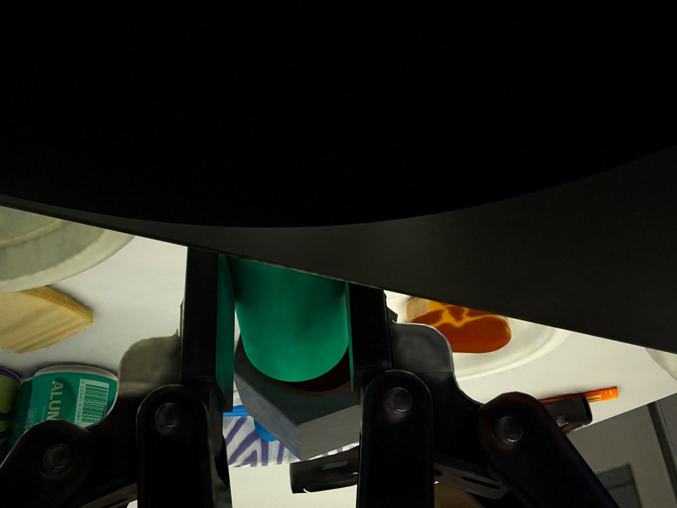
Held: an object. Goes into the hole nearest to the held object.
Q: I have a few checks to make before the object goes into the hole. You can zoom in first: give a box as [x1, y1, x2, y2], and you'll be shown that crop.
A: [200, 190, 440, 430]
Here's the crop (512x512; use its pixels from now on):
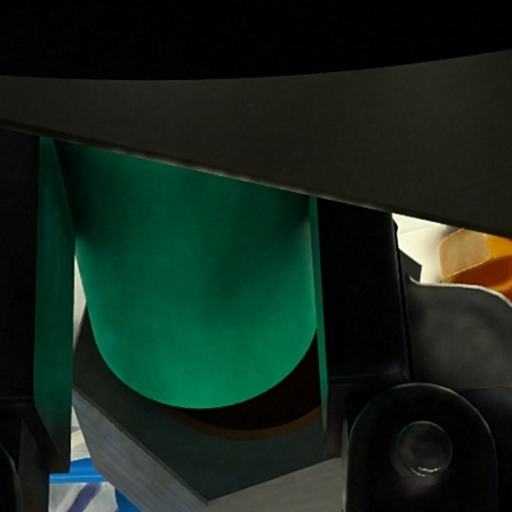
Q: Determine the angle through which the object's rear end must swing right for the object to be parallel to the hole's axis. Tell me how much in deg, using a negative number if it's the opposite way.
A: 1
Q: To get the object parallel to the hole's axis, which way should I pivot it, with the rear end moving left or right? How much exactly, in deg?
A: 1 degree right
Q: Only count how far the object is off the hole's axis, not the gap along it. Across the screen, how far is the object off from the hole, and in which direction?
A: 5.3 mm to the left
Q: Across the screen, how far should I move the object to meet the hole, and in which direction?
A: 5.3 mm to the right
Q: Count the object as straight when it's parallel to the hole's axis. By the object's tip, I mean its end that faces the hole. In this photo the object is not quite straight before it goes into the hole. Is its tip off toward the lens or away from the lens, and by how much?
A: Toward the lens, 10°
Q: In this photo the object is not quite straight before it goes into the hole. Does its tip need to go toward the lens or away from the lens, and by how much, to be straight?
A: Away from the lens, 10°
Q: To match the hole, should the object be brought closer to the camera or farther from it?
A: Farther
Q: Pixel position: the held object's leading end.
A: (205, 310)
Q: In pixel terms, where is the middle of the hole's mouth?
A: (247, 320)
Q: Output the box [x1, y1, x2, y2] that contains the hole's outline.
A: [133, 219, 360, 429]
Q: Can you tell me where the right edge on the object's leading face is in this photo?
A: (318, 301)
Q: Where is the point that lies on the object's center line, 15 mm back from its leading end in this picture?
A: (197, 239)
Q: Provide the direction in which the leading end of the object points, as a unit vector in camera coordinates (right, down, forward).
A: [0.02, 0.64, 0.76]
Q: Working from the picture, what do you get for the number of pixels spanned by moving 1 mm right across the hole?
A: 7.5
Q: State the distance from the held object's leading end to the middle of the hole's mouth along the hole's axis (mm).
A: 12.3
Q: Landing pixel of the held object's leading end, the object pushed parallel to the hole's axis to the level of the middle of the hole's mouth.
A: (209, 346)
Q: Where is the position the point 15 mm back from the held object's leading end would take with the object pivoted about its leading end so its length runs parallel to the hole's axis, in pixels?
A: (201, 258)
